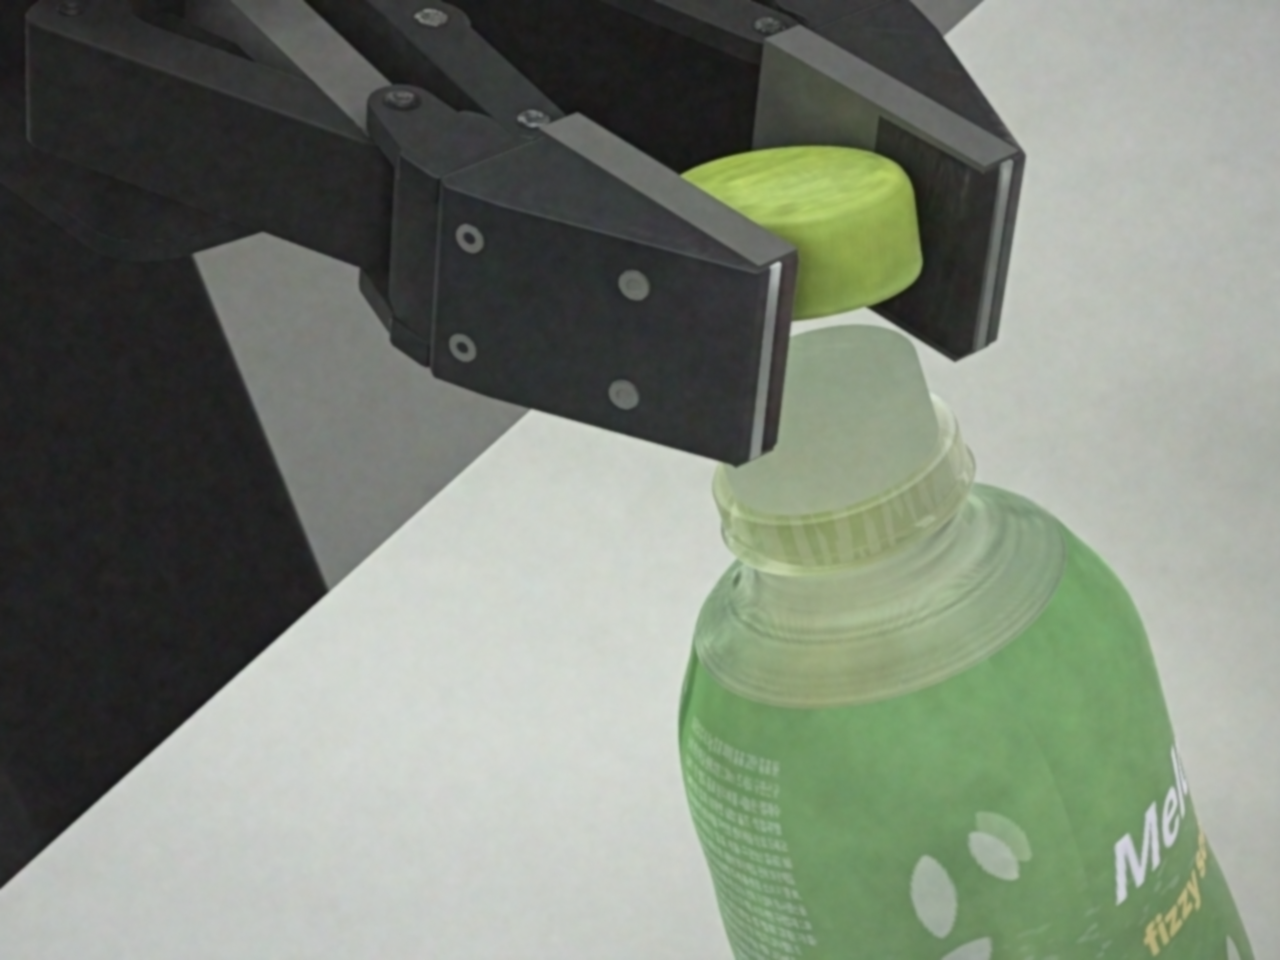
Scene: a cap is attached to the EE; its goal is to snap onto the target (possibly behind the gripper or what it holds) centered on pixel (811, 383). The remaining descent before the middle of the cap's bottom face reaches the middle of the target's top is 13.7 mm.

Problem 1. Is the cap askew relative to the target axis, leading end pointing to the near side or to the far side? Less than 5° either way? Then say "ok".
near side
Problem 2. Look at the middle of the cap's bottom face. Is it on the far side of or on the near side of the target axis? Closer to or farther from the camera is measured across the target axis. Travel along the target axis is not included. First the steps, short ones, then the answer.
Leading end at [790, 277], target at [811, 383]
Gap along the axis ≈ 13.7 mm
Pushed straight on, it lands at [821, 376]
Its miss has a component of 3.5 px to the far side
Scale that way ≈ 4.06 px/mm
Offset = 3.5 / 4.06 = 0.9 mm
=> far side
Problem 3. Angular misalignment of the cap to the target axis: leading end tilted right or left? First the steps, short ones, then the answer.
Leading end at [790, 277]
10 mm back along its center line: [781, 196]
If it were straight, that would be at [766, 204]
The difference has a component of 16.5 px right
At about 8.7 px/mm, that's 16.5 / 8.7 = 1.9 mm
Its rear end leans asin(1.9 / 10) = 11° that way, so its leading end points left
=> left
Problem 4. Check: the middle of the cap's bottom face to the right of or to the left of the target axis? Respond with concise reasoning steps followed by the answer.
Leading end at [790, 277], target at [811, 383]
Gap along the axis ≈ 13.7 mm
Pushed straight on, it lands at [821, 376]
Its miss has a component of 12.1 px right
Scale that way ≈ 8.5 px/mm
Offset = 12.1 / 8.5 = 1.4 mm
=> right
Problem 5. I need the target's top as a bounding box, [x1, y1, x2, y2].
[705, 323, 918, 444]
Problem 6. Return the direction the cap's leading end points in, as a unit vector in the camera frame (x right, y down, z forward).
[0.12, 0.92, 0.37]
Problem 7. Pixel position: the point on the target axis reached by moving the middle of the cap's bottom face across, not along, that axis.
[779, 284]
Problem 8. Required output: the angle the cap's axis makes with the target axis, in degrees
13
